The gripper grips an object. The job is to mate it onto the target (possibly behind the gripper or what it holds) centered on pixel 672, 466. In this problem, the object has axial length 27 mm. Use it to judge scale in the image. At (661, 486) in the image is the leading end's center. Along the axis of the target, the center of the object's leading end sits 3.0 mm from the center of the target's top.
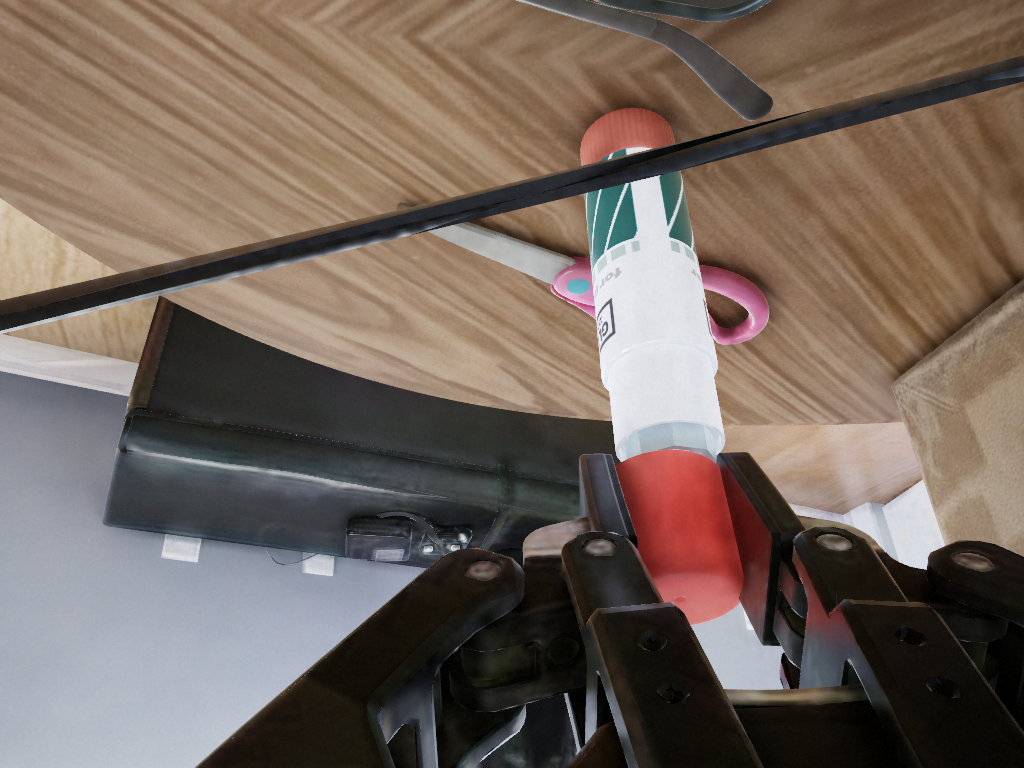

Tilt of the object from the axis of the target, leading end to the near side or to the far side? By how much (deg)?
far side, 9°

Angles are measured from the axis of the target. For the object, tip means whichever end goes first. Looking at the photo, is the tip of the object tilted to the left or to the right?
To the left.

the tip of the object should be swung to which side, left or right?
right

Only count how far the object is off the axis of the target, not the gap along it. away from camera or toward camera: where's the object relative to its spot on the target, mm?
away from camera, 2.7 mm

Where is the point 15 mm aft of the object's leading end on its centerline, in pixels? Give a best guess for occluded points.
(671, 547)

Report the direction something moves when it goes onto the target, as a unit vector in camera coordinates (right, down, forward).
[-0.02, -0.84, 0.54]

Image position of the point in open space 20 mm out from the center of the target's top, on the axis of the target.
(685, 556)

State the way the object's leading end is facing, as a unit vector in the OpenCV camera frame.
[-0.01, -0.74, 0.67]

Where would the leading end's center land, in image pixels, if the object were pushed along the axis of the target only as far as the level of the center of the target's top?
(659, 473)

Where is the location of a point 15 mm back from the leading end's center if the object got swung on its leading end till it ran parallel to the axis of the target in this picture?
(669, 552)
